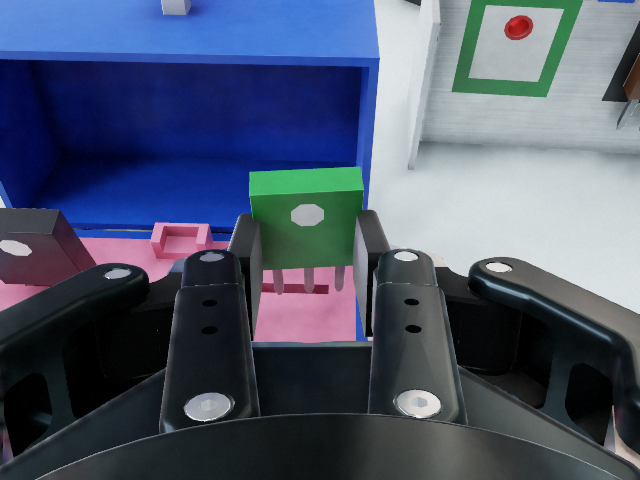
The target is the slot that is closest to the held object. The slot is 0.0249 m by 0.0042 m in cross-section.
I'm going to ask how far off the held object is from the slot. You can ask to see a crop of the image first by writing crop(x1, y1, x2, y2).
crop(190, 150, 410, 370)
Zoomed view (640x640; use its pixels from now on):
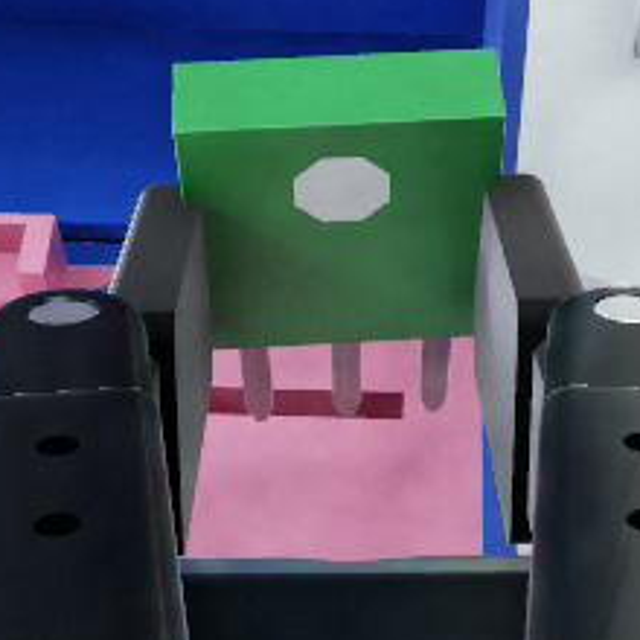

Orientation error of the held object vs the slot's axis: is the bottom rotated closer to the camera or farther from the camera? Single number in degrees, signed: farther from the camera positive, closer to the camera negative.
0

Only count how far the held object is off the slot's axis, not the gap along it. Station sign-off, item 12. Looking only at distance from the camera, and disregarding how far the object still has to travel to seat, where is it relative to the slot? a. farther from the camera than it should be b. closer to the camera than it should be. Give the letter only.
b

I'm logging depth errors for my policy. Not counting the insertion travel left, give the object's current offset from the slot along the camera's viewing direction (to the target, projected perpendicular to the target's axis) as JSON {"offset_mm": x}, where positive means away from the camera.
{"offset_mm": -6.9}

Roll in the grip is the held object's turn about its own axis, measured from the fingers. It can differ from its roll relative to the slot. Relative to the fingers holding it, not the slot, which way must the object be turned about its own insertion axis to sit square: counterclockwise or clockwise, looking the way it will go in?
Clockwise

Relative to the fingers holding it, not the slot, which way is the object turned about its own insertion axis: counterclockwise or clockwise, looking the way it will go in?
Counterclockwise

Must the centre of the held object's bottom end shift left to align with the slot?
Yes

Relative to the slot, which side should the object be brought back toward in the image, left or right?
Left

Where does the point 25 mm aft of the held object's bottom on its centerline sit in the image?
(343, 282)

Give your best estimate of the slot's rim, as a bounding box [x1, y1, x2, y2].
[201, 386, 404, 419]

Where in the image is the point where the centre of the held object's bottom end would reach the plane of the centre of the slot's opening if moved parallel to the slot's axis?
(348, 449)

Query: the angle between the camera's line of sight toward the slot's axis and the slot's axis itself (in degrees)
33

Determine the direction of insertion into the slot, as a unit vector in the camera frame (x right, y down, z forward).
[0.00, 0.62, 0.79]

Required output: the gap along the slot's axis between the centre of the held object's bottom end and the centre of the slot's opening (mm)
8.0

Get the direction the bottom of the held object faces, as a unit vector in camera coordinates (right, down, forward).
[0.00, 0.62, 0.78]

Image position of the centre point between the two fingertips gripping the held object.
(343, 267)

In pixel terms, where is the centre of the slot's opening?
(302, 403)

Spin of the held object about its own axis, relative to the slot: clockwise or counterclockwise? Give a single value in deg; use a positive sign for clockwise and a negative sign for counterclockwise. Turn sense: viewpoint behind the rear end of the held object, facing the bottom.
-6

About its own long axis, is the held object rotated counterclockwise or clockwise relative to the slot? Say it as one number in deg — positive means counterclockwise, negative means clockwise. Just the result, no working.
+6

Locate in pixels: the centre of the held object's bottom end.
(347, 413)

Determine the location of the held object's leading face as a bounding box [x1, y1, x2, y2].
[254, 401, 440, 425]
